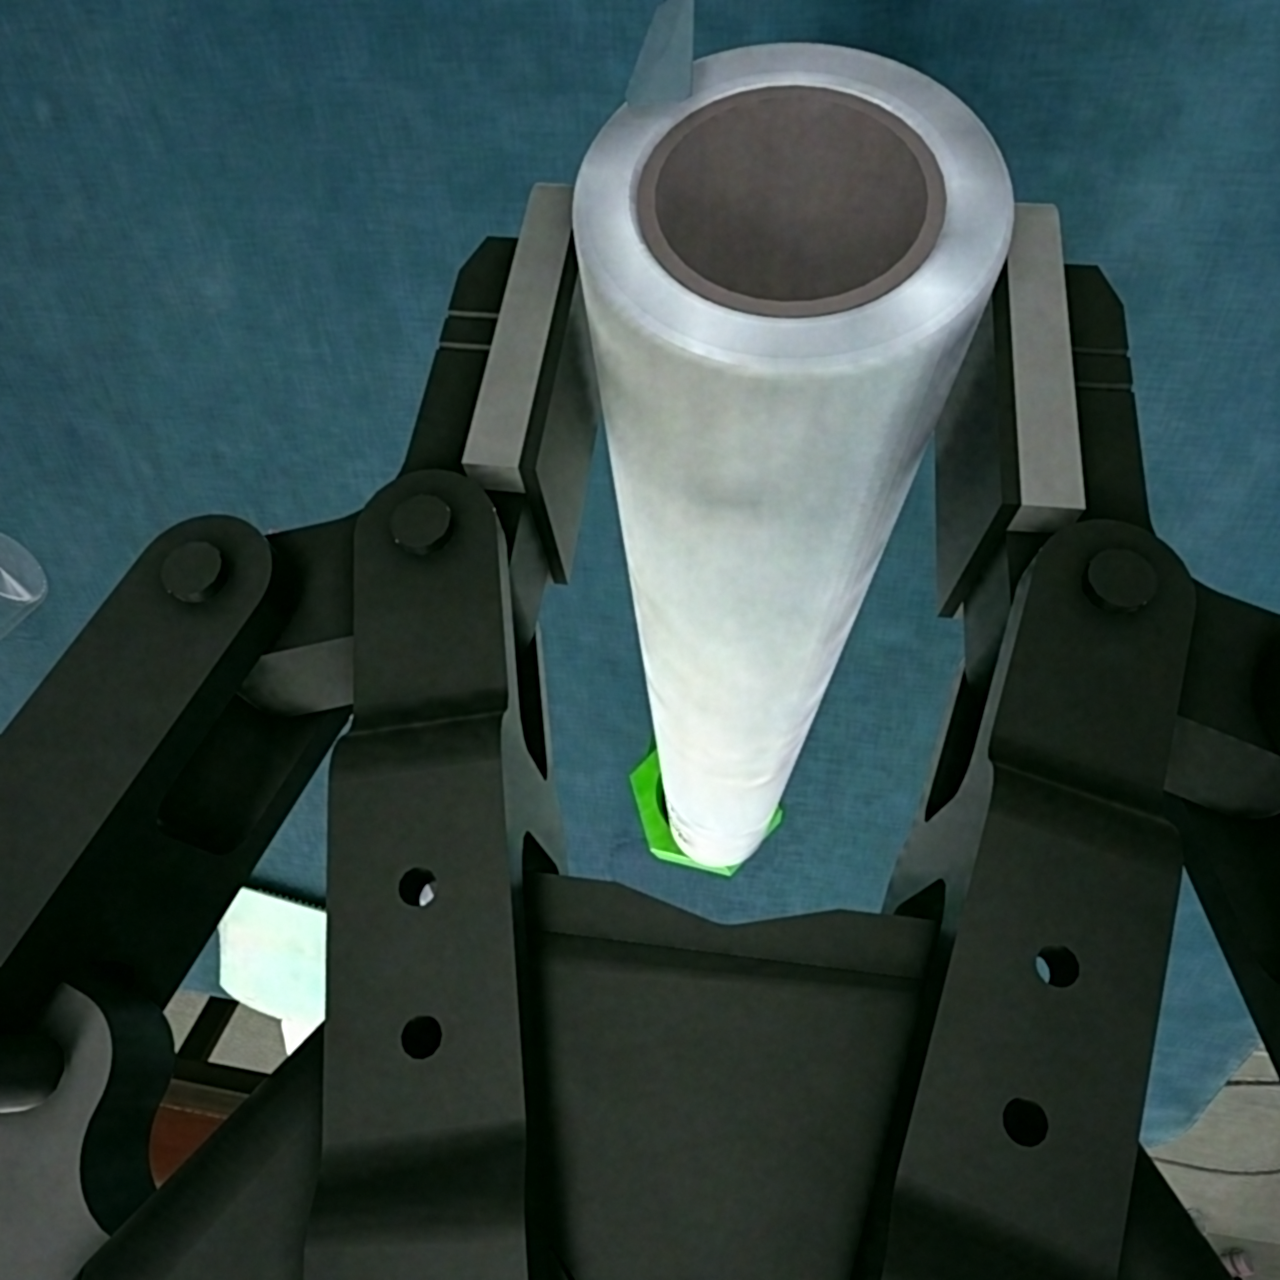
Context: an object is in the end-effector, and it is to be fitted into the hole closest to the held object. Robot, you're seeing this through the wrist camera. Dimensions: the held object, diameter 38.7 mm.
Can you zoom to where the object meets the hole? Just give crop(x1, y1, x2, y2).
crop(630, 690, 900, 960)
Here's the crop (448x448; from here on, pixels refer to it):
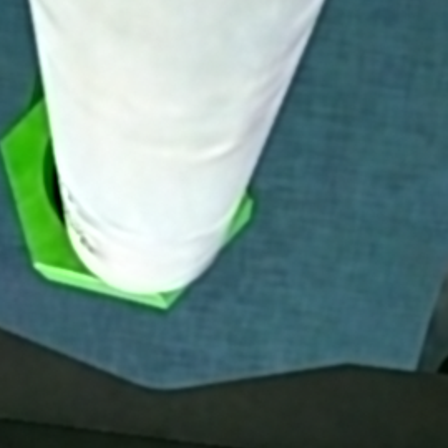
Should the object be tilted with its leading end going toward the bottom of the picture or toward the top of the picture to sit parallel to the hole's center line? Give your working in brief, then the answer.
Leading end at (146, 211)
50 mm back along its center line: (151, 168)
If it were straight, that would be at (136, 180)
The difference has a component of 11.4 px toward the top of the picture
At about 4.78 px/mm, that's 11.4 / 4.78 = 2.4 mm
Its back end leans asin(2.4 / 50) = 3° that way, so its leading end points toward the bottom of the picture
Answer: up
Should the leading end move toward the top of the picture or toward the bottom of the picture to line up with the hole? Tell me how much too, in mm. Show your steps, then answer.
Leading end at (146, 211), hole at (123, 169)
Gap along the axis ≈ 3.8 mm
Pushed straight in, it lands at (147, 214)
Its miss has a component of 44.5 px toward the bottom of the picture
Scale that way ≈ 4.11 px/mm
Offset = 44.5 / 4.11 = 10.8 mm
Answer: up, 10.8 mm
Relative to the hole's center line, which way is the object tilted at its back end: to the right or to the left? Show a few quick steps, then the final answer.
Leading end at (146, 211)
50 mm back along its center line: (151, 168)
If it were straight, that would be at (136, 180)
The difference has a component of 15.4 px to the right
At about 4.78 px/mm, that's 15.4 / 4.78 = 3.2 mm
Its back end leans asin(3.2 / 50) = 4° that way, so its leading end points to the left
Answer: right
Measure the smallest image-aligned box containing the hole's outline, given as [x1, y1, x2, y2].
[42, 89, 205, 252]
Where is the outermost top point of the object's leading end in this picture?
(144, 132)
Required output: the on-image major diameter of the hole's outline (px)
163 px
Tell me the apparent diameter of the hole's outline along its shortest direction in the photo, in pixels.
162 px
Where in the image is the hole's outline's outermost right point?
(205, 168)
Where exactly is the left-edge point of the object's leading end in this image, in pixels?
(66, 212)
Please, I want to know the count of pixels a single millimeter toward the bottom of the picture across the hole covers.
4.1
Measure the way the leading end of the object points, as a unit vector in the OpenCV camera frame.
[0.06, 0.36, 0.93]
